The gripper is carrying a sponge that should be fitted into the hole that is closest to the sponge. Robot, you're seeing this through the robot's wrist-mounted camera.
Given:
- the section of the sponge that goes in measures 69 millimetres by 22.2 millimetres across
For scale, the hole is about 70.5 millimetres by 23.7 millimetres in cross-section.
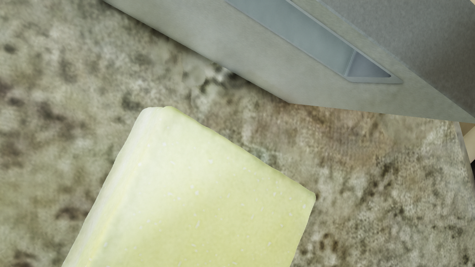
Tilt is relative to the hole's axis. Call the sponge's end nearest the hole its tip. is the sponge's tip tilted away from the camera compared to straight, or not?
yes
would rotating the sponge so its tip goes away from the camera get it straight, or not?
no
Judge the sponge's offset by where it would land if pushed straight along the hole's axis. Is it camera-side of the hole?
No.
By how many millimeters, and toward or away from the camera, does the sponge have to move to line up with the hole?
19.4 mm toward the camera.
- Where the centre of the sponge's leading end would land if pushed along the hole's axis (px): (279, 42)
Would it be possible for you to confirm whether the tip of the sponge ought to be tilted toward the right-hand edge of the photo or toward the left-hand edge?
It ought to be tilted toward the left-hand edge.
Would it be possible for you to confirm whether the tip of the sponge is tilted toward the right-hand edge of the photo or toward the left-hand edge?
It is tilted toward the right-hand edge.
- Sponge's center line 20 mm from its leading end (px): (212, 203)
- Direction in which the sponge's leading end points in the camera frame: [0.40, -0.89, 0.22]
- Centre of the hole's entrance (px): (298, 29)
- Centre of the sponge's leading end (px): (236, 150)
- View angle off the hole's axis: 70.4°
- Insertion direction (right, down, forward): [0.37, -0.92, 0.09]
